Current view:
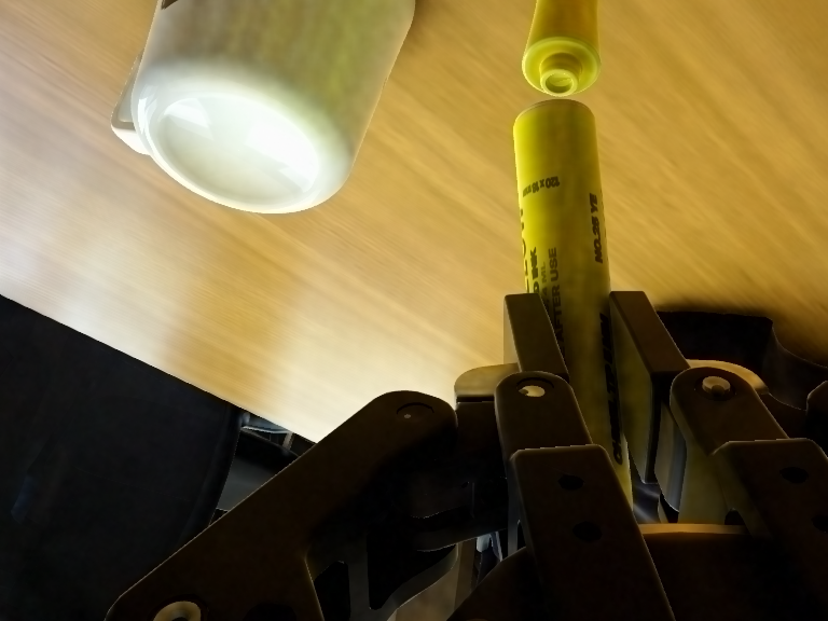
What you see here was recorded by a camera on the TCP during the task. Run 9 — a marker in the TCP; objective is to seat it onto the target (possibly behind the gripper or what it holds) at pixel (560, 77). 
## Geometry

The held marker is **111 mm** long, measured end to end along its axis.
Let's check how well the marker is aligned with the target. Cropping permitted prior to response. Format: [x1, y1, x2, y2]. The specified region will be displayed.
[420, 50, 680, 310]
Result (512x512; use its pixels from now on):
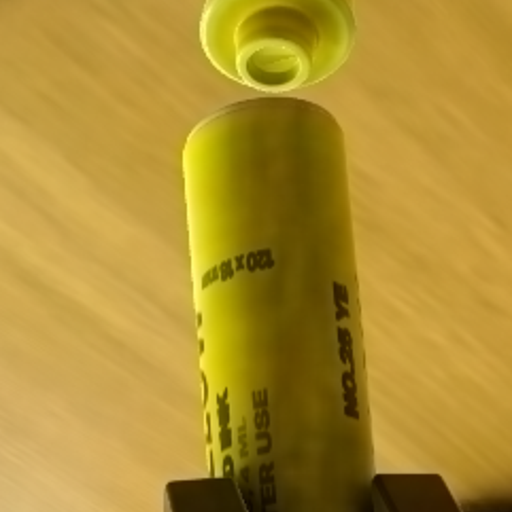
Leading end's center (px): [262, 138]
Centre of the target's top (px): [275, 55]
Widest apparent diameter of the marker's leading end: 161 px
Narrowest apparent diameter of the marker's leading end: 86 px
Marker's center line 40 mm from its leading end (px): [290, 461]
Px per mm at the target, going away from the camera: 6.3
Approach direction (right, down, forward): [0.16, -0.85, 0.50]
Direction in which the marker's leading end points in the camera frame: [-0.02, -0.94, 0.35]
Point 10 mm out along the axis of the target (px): [268, 116]
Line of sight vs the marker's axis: 58°
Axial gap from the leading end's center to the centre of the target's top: 15.3 mm
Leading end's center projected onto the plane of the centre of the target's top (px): [272, 43]
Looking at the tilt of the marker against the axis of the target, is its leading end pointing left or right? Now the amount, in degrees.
Left, 9°
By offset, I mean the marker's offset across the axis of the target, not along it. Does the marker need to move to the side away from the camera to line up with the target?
Yes
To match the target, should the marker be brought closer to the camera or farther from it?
Farther
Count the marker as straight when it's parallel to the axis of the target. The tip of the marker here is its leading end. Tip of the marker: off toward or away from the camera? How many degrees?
Toward, 11°
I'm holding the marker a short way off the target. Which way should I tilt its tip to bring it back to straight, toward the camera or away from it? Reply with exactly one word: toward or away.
away
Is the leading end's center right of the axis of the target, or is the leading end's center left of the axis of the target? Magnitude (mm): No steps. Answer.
Left, 0.5 mm
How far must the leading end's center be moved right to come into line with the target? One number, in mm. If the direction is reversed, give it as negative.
0.5
